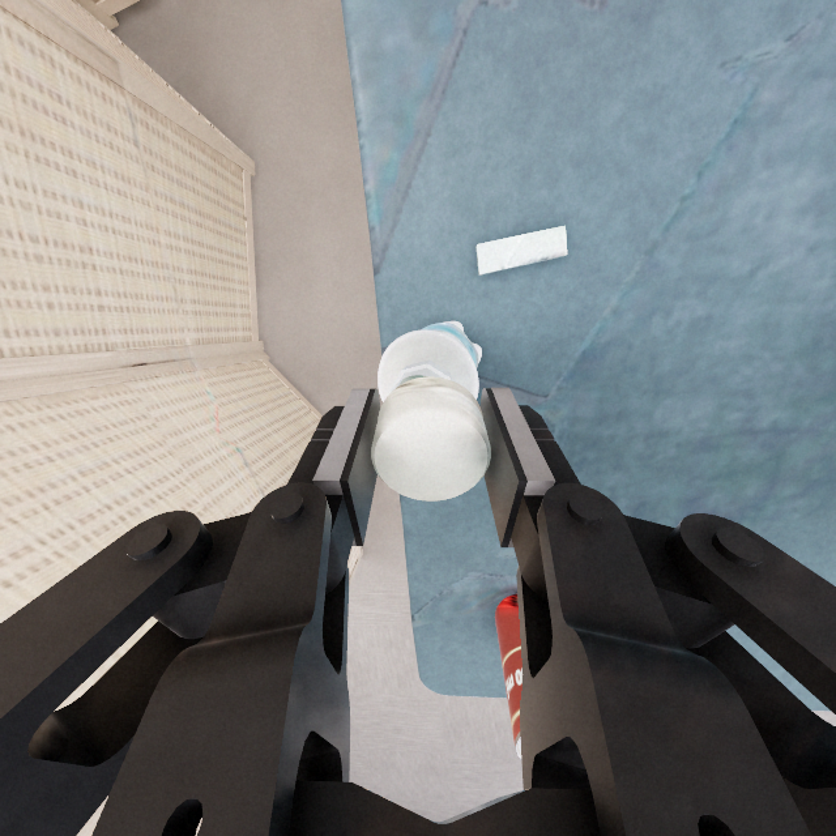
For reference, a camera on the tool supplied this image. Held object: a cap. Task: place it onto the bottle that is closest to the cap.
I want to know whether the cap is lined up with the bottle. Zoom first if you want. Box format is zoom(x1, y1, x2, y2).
zoom(340, 310, 520, 490)
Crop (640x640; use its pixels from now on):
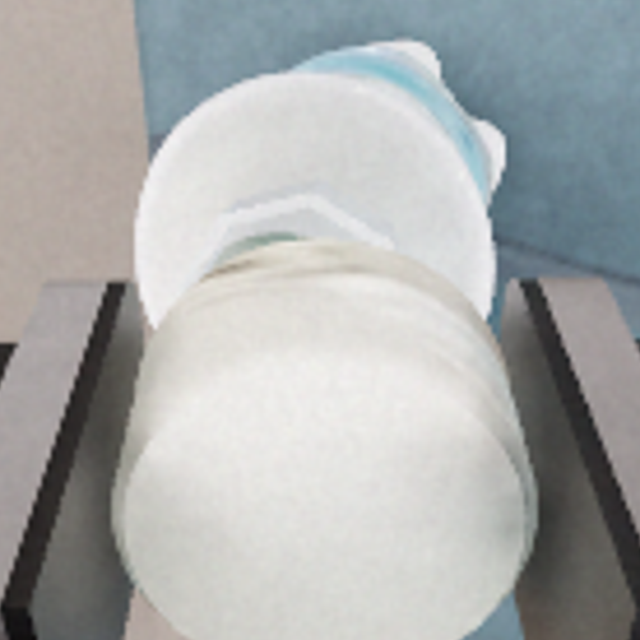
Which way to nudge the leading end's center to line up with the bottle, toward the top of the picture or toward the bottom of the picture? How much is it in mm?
up, 2.2 mm
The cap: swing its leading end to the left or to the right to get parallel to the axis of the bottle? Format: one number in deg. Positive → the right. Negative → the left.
4
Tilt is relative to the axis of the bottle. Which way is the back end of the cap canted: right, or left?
It's canted right.
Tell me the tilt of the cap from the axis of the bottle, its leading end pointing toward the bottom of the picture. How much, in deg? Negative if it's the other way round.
-13
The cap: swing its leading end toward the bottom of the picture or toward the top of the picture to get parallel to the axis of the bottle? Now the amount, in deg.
down, 13°
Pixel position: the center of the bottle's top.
(293, 313)
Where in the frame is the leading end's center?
(321, 410)
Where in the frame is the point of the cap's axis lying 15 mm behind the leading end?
(322, 519)
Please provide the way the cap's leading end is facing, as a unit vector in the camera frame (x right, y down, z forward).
[0.03, -0.51, 0.86]
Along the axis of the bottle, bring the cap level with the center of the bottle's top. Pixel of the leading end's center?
(336, 334)
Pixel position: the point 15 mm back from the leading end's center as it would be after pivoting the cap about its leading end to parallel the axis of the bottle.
(308, 478)
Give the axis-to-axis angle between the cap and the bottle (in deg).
14°
